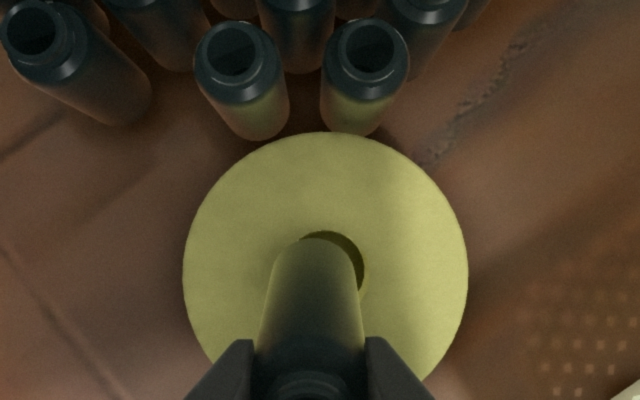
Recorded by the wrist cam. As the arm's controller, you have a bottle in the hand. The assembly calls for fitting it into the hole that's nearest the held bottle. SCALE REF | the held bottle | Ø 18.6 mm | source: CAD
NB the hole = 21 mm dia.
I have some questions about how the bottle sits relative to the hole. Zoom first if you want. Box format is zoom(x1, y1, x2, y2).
zoom(150, 100, 450, 400)
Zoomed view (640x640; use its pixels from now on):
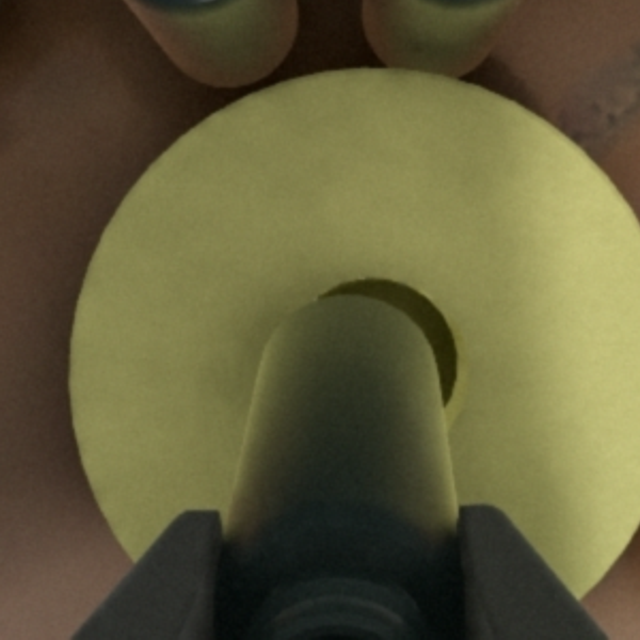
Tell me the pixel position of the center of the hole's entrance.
(374, 371)
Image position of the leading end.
(348, 378)
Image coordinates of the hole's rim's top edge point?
(374, 276)
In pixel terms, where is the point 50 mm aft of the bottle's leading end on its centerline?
(340, 604)
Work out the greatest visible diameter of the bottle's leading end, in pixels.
179 px
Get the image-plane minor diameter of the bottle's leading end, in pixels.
169 px
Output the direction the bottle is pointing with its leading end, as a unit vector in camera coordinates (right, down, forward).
[0.00, -0.22, 0.98]
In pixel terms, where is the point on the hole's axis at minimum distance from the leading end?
(376, 377)
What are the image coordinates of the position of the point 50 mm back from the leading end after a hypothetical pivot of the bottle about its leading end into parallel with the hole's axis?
(347, 421)
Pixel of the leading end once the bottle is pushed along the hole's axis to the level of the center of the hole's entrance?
(348, 372)
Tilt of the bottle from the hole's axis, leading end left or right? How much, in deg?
Right, 1°
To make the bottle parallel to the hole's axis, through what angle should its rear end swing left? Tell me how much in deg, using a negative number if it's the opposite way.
-1
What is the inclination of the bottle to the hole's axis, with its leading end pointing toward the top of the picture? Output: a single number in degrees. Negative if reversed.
15
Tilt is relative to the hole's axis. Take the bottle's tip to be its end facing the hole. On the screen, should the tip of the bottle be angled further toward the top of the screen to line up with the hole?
No
